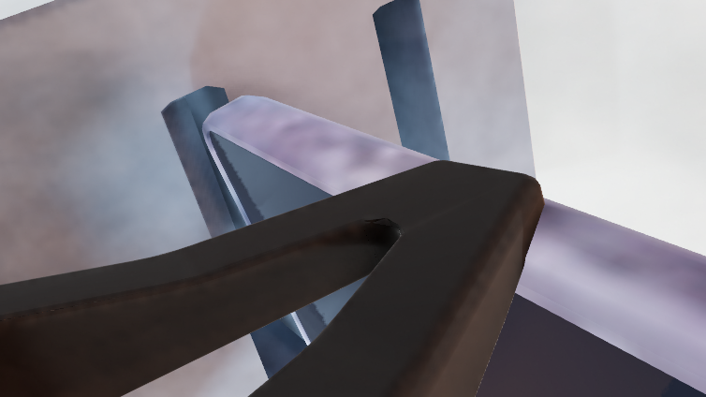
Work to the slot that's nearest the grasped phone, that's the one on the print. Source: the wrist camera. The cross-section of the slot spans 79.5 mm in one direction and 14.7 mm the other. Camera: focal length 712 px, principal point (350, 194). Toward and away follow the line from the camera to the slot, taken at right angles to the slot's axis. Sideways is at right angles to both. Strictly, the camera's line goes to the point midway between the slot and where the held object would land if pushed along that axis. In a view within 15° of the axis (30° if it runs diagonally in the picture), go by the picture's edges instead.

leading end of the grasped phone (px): (286, 249)
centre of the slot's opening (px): (248, 248)
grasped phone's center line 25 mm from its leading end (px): (343, 291)
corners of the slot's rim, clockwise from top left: (158, 107), (221, 79), (317, 355), (271, 387)
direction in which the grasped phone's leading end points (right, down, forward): [-0.51, -0.26, 0.82]
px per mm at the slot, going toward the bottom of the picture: 4.3
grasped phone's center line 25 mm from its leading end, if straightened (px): (351, 292)
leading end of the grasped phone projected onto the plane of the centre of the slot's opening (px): (260, 232)
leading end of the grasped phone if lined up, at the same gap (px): (273, 266)
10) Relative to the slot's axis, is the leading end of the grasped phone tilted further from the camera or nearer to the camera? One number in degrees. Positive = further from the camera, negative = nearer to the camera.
+5
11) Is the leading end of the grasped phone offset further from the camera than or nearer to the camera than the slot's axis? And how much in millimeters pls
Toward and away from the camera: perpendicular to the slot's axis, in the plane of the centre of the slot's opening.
further, 0.2 mm
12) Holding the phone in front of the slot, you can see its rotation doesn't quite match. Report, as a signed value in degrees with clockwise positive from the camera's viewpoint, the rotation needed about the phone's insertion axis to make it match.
+5 degrees
